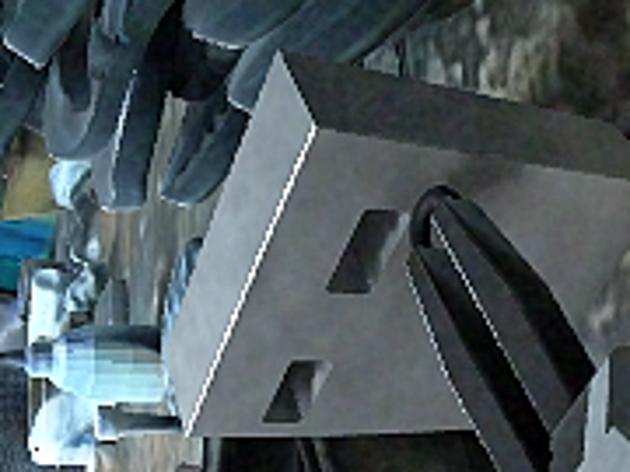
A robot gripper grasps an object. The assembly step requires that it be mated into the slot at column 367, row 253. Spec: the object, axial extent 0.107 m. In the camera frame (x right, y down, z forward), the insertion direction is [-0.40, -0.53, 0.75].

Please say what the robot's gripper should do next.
Swing the object's rear end 3° further from the camera, pivoting on its leading end. Move the object 13.6 mm to the left and 7.1 mm further from the camera. Then slide it straight in.
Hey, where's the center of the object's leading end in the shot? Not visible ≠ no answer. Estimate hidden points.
(421, 201)
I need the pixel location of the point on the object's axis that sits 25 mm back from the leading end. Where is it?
(473, 292)
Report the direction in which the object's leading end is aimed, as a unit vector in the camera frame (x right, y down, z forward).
[-0.36, -0.51, 0.78]
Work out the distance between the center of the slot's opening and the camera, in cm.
16.1 cm
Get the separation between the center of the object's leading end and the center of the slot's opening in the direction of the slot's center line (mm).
1.5
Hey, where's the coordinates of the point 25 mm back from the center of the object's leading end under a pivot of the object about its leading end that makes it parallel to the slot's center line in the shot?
(479, 294)
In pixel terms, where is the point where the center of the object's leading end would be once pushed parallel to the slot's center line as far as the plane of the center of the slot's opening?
(418, 195)
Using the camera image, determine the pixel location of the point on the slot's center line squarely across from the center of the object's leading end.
(370, 258)
